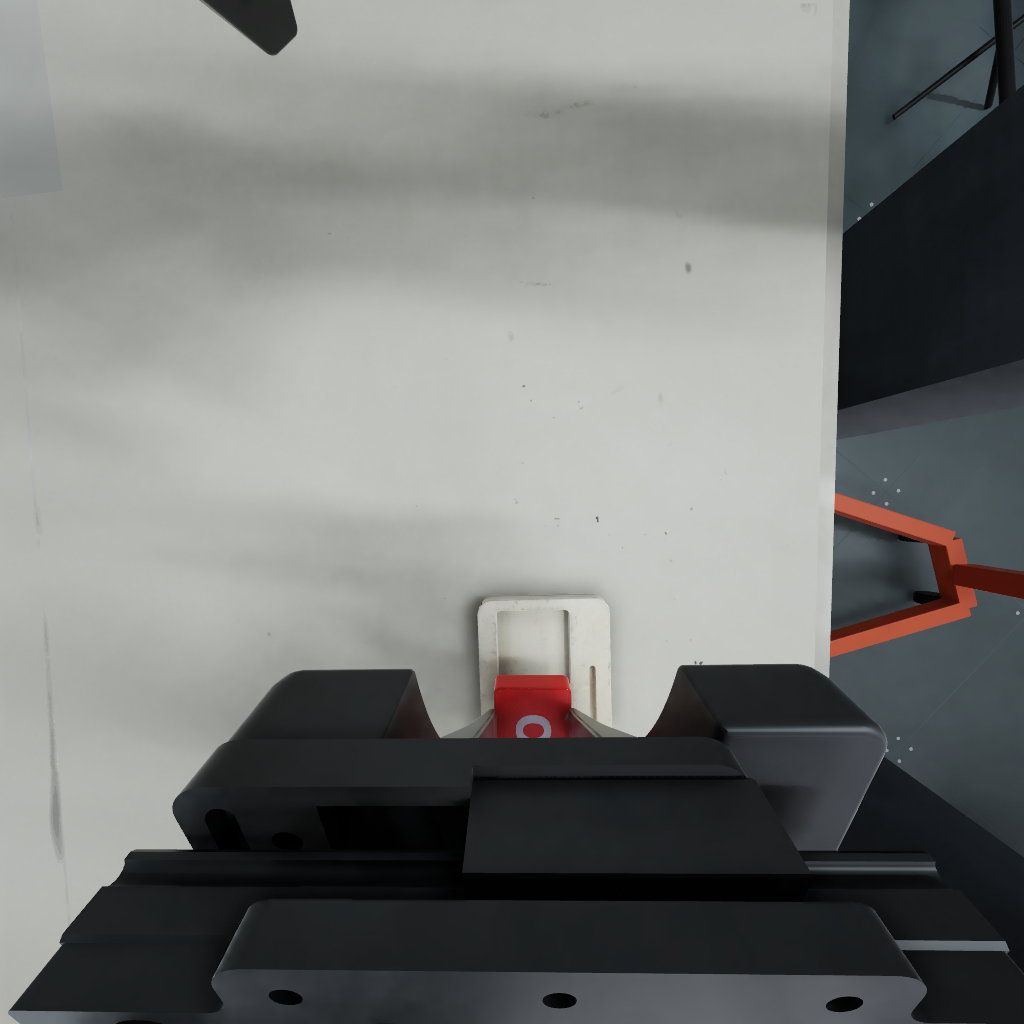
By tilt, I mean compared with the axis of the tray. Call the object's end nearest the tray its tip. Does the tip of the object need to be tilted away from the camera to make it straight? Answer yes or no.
yes

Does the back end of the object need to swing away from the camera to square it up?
No

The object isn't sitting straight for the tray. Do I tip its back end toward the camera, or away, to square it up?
Toward

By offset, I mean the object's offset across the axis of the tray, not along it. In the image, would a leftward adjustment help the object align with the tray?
No

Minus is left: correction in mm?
1.7 mm

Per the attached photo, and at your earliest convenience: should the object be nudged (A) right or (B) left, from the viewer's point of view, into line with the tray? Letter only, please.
A

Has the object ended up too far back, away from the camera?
Yes

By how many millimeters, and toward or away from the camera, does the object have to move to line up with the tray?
4.8 mm toward the camera.

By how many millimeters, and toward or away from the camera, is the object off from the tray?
4.8 mm away from the camera.
